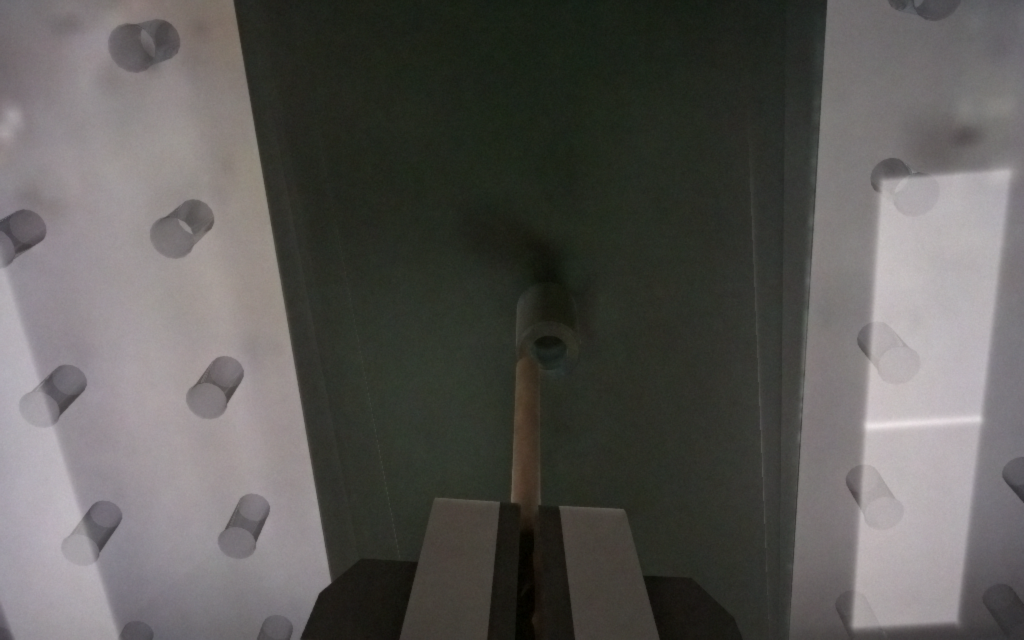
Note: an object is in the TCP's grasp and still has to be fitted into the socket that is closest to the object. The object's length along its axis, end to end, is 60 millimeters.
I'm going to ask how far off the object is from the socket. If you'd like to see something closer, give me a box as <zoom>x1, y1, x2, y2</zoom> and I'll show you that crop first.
<zoom>330, 190, 690, 550</zoom>
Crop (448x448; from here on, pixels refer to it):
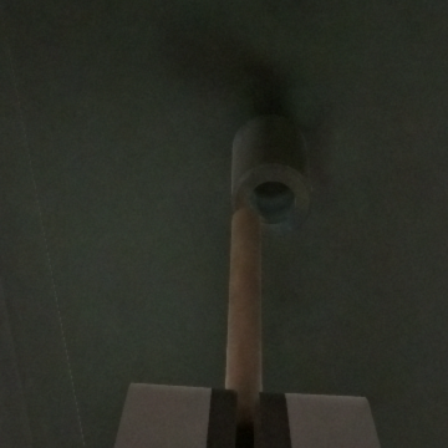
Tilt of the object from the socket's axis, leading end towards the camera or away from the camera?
towards
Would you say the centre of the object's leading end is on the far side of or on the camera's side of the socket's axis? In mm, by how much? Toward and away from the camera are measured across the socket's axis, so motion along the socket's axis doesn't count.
camera's side, 4 mm
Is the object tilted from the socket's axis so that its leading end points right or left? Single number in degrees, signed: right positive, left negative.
1
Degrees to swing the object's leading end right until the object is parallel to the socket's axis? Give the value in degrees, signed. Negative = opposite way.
-1
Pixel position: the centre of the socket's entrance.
(272, 202)
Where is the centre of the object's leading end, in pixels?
(246, 219)
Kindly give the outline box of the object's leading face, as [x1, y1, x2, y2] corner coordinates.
[232, 206, 261, 231]
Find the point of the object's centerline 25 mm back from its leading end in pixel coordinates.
(243, 408)
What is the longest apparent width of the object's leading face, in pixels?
29 px
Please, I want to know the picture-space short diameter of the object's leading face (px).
25 px
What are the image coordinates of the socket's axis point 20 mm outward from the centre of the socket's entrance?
(277, 305)
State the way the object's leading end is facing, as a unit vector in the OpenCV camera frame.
[0.02, -0.47, 0.88]
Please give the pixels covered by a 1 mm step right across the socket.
10.3
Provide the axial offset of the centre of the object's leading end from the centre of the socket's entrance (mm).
12 mm
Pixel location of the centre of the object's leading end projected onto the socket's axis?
(275, 260)
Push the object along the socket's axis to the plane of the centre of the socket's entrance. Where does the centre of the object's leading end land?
(246, 164)
